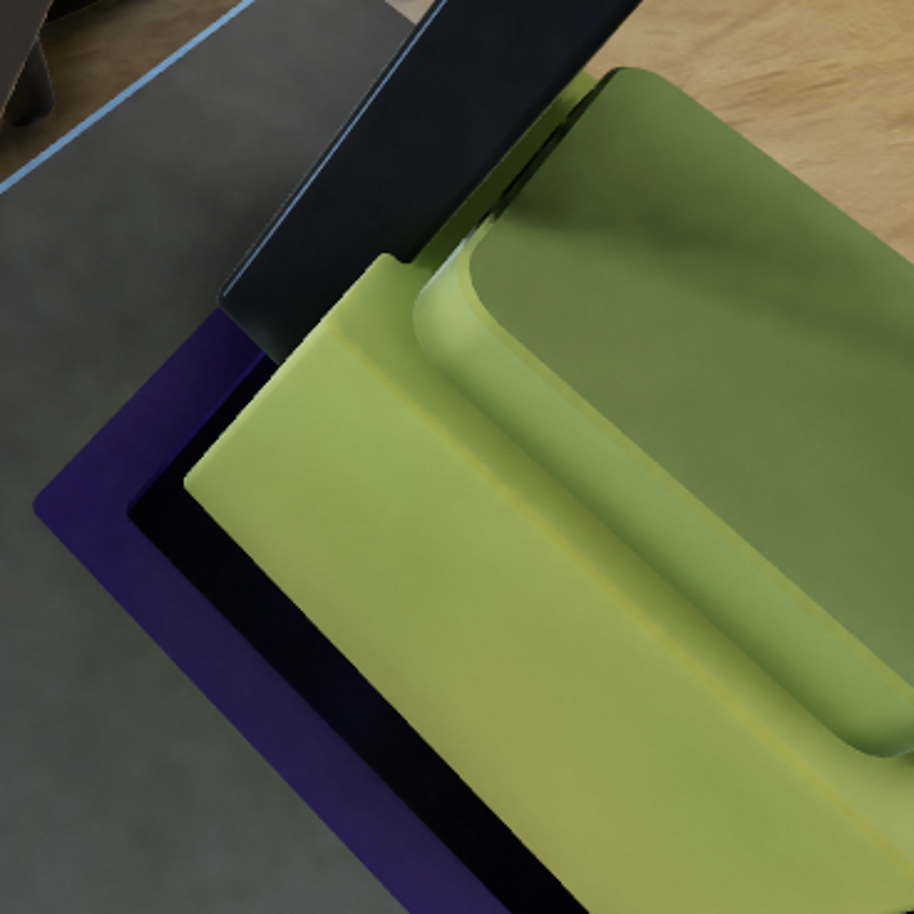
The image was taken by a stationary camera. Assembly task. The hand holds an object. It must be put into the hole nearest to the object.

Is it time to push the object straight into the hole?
Yes. It's lined up and straight, so slide it straight in.

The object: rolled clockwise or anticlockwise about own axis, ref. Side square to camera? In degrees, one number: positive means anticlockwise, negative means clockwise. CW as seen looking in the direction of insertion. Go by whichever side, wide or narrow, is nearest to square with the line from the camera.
15

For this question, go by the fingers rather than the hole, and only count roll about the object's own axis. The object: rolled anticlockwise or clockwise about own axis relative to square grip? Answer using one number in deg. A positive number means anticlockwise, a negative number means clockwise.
0

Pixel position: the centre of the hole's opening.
(503, 532)

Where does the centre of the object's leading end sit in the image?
(511, 516)

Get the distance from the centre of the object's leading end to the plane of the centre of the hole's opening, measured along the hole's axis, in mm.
2

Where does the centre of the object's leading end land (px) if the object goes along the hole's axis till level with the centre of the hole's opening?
(498, 526)
